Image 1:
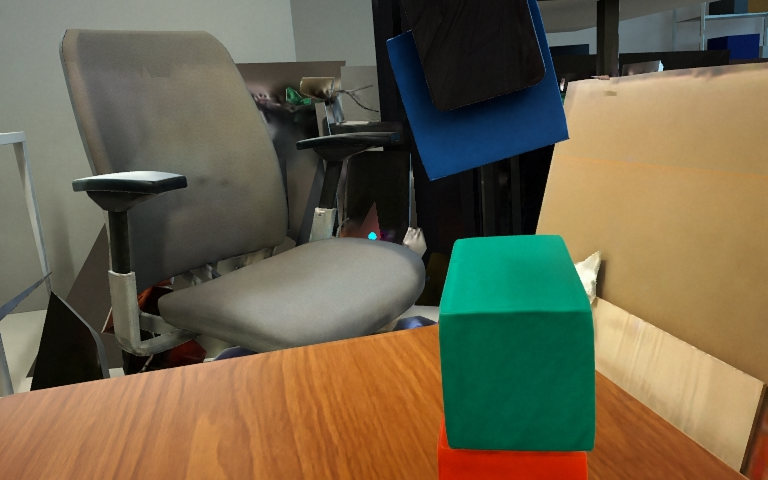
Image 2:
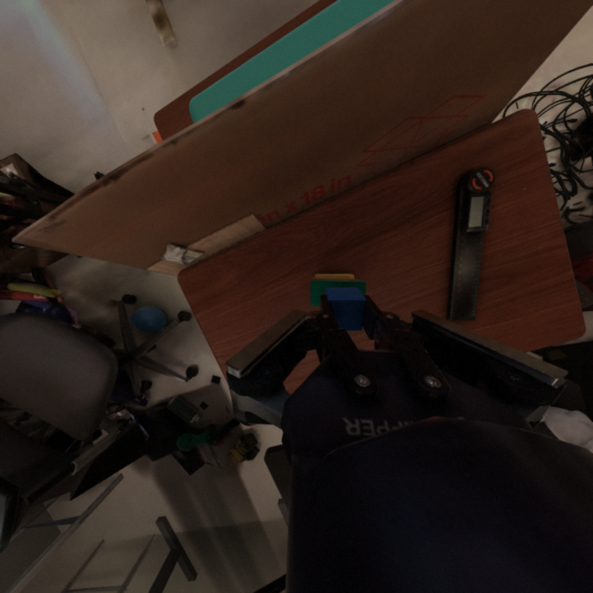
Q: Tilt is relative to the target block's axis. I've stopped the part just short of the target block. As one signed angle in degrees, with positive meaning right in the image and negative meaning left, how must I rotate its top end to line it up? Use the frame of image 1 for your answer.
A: 14°

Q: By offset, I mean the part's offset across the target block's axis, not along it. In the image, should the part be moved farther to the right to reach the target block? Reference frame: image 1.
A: Yes

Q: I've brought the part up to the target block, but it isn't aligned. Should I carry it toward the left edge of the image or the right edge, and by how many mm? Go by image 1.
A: The right edge, 2.1 mm

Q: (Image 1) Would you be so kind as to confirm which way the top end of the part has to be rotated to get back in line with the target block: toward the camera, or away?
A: Away

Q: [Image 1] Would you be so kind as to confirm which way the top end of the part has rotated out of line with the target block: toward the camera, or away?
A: Toward

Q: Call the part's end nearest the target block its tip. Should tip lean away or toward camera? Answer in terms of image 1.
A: toward
